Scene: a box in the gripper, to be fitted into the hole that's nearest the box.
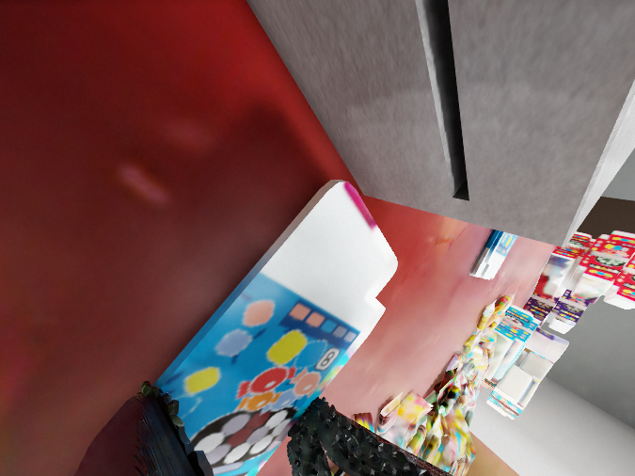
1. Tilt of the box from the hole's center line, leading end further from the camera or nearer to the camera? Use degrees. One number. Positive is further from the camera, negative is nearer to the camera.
-1.2
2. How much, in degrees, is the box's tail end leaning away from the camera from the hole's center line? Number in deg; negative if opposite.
+1.2
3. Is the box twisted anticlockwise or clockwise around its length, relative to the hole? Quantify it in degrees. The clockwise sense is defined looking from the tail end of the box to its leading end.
Clockwise, 0.2°
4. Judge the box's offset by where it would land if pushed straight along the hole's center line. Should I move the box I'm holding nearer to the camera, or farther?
I should move it nearer.
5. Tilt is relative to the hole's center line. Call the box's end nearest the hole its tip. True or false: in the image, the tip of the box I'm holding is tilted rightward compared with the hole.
True
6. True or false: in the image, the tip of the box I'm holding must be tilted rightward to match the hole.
False
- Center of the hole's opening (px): [447, 113]
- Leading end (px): [376, 227]
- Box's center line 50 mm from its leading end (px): [267, 360]
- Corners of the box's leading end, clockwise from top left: [340, 174], [348, 177], [400, 262], [393, 258]
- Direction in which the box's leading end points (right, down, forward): [0.64, -0.77, 0.03]
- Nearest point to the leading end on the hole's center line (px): [395, 181]
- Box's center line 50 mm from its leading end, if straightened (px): [271, 366]
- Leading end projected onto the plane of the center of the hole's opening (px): [407, 186]
